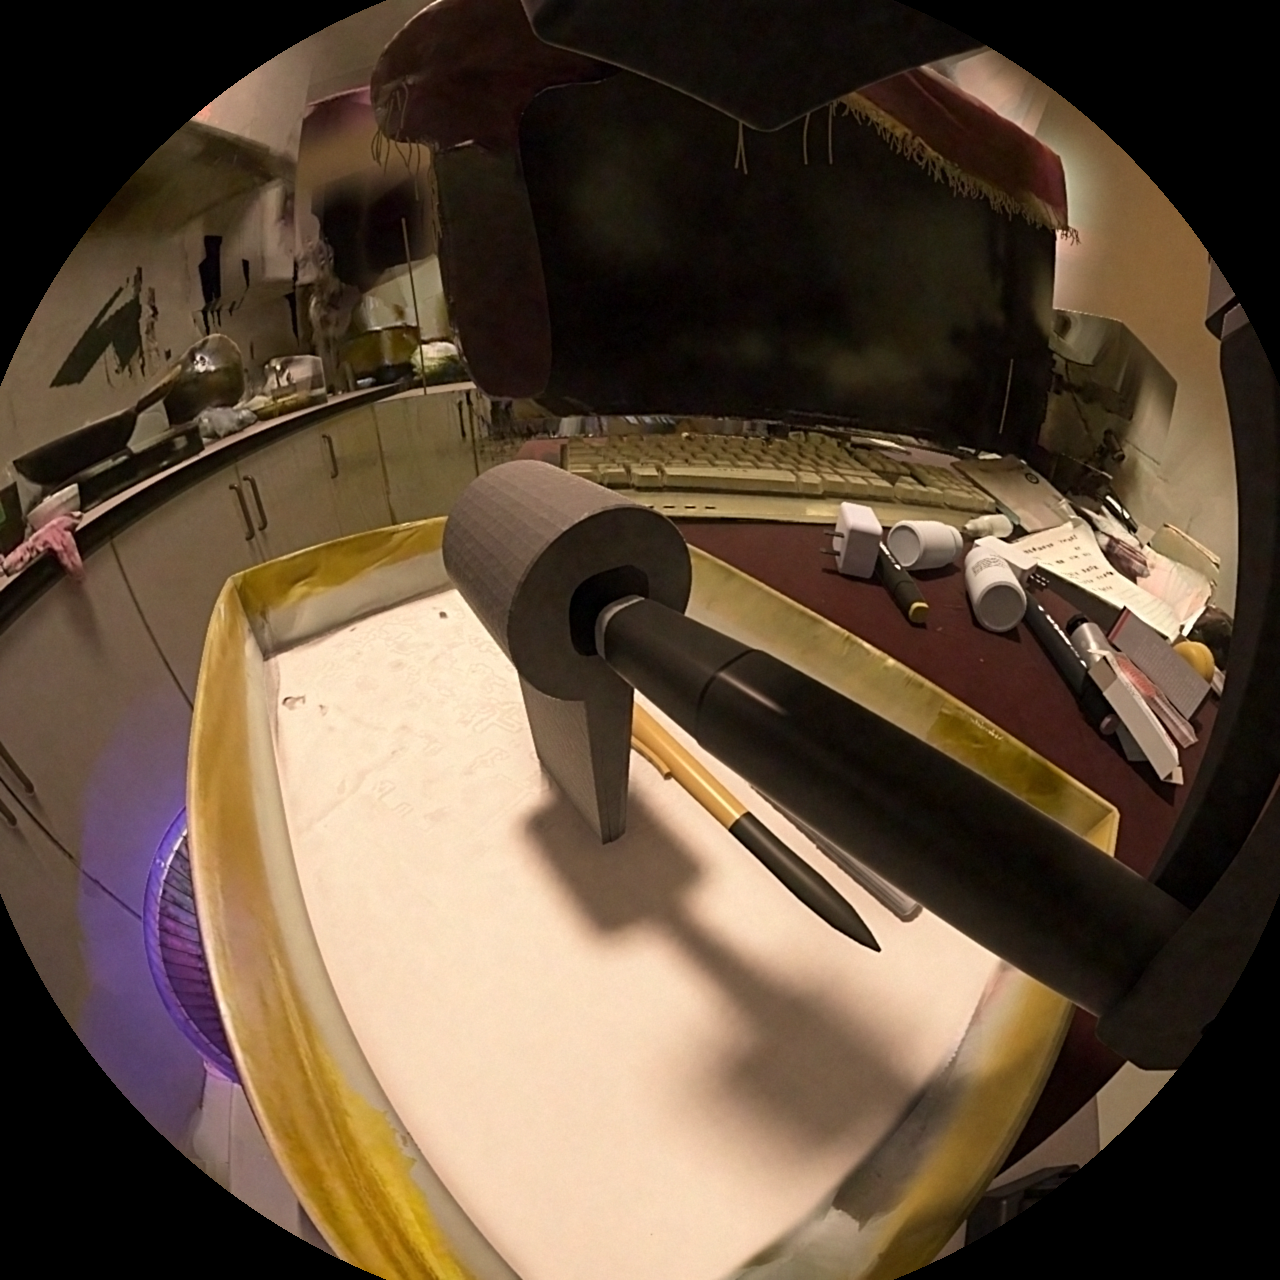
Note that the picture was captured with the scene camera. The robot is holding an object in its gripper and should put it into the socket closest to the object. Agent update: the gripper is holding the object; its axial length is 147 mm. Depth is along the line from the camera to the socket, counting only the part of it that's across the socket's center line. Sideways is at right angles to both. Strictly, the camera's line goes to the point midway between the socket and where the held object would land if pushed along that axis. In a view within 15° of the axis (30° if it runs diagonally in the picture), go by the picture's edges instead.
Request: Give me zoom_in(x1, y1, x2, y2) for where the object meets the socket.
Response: zoom_in(400, 450, 850, 900)
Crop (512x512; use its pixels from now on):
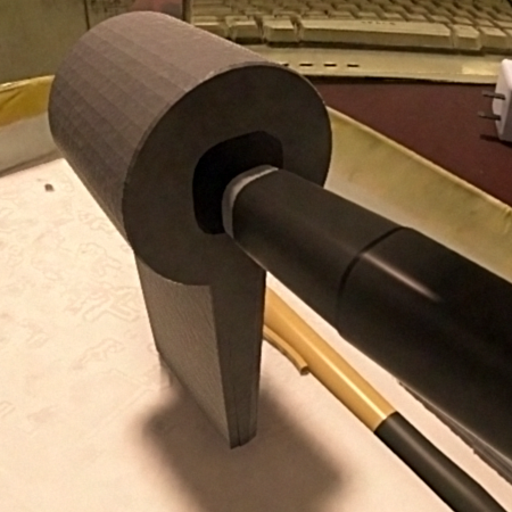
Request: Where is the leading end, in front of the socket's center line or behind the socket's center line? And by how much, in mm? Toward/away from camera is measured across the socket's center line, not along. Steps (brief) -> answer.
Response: Leading end at (248, 199), socket at (240, 183)
Gap along the axis ≈ 2.3 mm
Pushed straight in, it lands at (240, 192)
Its miss has a component of 5.8 px away from the viewer
Scale that way ≈ 4.59 px/mm
Offset = 5.8 / 4.59 = 1.3 mm
So: Behind, 1.3 mm
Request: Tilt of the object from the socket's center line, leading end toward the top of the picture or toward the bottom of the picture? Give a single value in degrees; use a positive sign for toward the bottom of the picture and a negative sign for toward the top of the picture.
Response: 5
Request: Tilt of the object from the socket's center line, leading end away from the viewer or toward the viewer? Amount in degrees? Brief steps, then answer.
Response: Leading end at (248, 199)
30 mm back along its center line: (405, 299)
If it were straight, that would be at (388, 313)
The difference has a component of 5.1 px away from the viewer
At about 3.4 px/mm, that's 5.1 / 3.4 = 1.5 mm
Its rear end leans asin(1.5 / 30) = 3° that way, so its leading end points toward the viewer
So: Toward, 3°
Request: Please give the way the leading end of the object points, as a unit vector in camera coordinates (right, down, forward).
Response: [-0.66, -0.43, 0.61]
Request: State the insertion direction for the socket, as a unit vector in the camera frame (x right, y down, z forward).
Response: [-0.59, -0.47, 0.65]
